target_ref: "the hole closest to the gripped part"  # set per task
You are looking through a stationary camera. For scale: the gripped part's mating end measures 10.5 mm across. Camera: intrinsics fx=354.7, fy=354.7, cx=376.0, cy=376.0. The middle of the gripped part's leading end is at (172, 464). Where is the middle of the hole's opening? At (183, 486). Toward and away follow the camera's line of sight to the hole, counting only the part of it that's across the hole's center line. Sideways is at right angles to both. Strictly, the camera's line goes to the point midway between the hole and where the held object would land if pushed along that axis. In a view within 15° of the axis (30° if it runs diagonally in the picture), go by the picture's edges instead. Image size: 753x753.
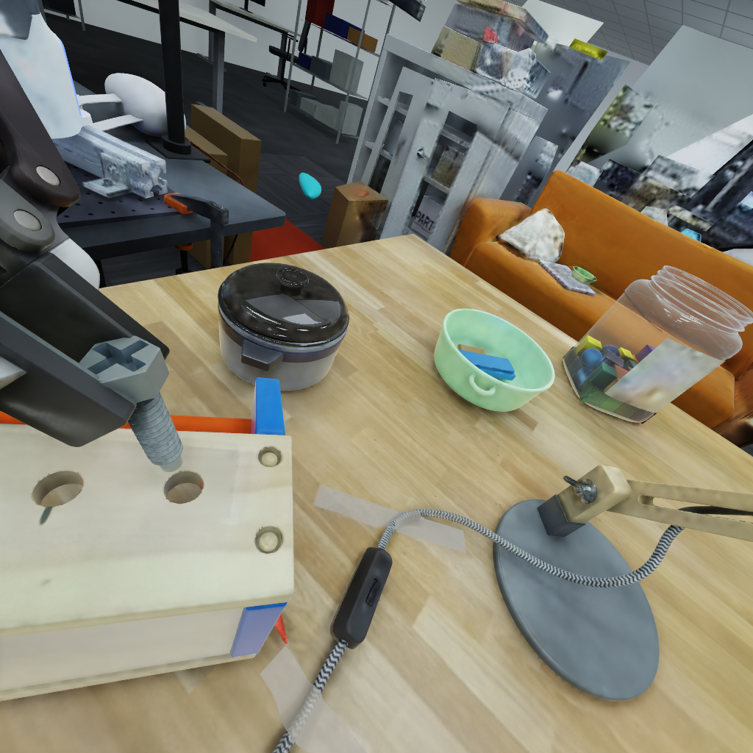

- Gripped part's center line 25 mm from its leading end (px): (150, 420)
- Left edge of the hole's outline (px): (163, 490)
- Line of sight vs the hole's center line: 28.4 deg
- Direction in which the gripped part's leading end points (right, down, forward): [-0.11, 0.73, 0.68]
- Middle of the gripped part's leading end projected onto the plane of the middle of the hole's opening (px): (174, 486)
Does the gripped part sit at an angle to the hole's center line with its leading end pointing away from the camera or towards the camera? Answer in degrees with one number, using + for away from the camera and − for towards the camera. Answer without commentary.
-5.3
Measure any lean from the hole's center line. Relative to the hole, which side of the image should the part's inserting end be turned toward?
Left
